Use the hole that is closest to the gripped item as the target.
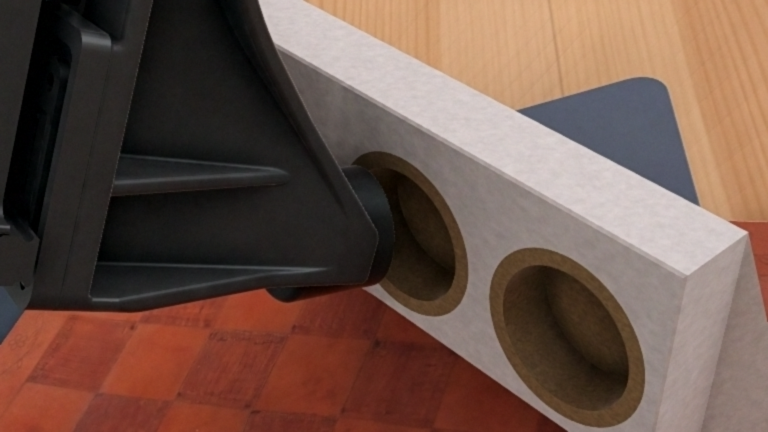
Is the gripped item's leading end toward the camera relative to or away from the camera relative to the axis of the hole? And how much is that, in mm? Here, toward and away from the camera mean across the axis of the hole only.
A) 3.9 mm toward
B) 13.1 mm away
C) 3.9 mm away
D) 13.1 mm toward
C
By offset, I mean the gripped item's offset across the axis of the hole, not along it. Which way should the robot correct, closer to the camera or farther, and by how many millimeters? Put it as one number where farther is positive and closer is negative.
-3.9 mm
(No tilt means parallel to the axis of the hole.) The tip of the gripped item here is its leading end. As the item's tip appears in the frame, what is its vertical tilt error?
Tip tilted down
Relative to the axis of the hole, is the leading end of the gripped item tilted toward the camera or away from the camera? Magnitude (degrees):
Toward, 2°
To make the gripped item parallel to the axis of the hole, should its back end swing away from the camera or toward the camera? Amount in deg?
Toward, 2°
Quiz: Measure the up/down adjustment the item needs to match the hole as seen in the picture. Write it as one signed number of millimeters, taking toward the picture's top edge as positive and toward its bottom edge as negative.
-6.6 mm
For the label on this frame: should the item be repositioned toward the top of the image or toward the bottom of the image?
Bottom
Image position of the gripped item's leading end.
[362, 225]
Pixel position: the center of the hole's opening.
[402, 235]
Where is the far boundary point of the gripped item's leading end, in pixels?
[336, 241]
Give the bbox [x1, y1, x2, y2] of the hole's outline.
[354, 167, 455, 301]
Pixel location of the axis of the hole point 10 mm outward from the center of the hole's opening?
[371, 252]
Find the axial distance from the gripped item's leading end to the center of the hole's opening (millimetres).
6.1 mm
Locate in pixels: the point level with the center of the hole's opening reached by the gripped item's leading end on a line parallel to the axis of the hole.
[381, 215]
